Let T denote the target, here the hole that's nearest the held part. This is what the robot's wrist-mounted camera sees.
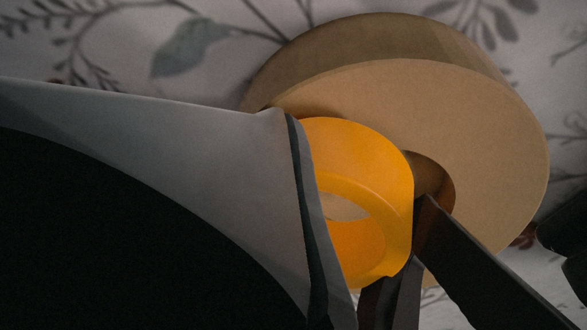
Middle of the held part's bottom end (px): (331, 181)
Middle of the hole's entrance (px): (378, 207)
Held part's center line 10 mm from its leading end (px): (323, 211)
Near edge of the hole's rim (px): (373, 149)
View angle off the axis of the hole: 46 degrees
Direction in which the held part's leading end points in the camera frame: [0.25, -0.65, 0.72]
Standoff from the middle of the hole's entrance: 0.54 cm
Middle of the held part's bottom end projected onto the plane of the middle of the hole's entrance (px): (330, 167)

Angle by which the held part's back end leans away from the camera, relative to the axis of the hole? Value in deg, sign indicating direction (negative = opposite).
0

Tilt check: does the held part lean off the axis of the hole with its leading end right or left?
Right

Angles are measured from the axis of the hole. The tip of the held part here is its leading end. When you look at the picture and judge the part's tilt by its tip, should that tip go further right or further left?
The tip should go further left.

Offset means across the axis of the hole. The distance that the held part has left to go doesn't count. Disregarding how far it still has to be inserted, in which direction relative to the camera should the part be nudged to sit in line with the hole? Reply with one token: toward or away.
away

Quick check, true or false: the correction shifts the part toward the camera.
False
